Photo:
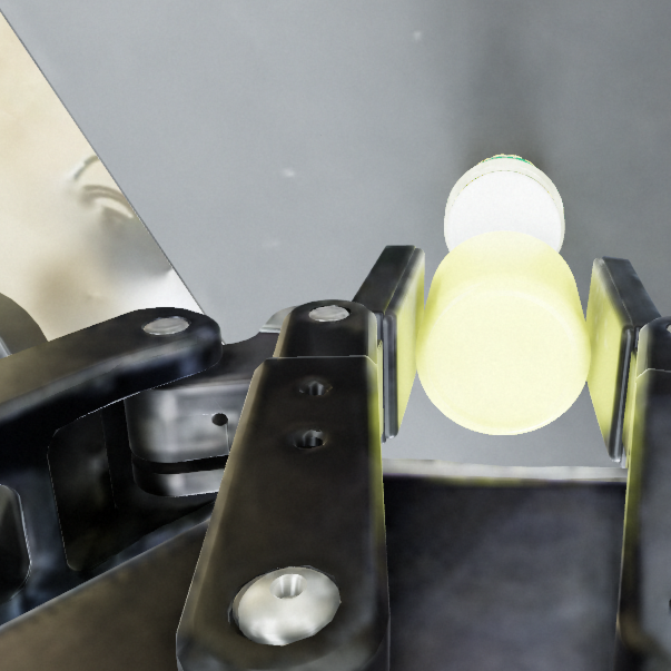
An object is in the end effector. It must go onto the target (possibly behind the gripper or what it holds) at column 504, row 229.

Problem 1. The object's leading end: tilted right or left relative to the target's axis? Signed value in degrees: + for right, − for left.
0
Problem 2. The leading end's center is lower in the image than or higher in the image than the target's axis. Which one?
Lower
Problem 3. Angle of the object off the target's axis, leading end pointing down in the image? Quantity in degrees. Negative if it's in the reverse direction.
-8
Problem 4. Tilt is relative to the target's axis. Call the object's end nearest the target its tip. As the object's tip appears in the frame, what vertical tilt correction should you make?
Tip tilted down
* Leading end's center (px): (503, 302)
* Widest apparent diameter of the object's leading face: 149 px
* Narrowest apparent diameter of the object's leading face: 139 px
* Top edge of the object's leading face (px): (503, 230)
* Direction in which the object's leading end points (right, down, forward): [-0.01, -0.33, 0.95]
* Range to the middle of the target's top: 16.5 cm
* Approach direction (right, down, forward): [-0.01, -0.18, 0.98]
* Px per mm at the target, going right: 4.6
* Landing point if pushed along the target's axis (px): (503, 293)
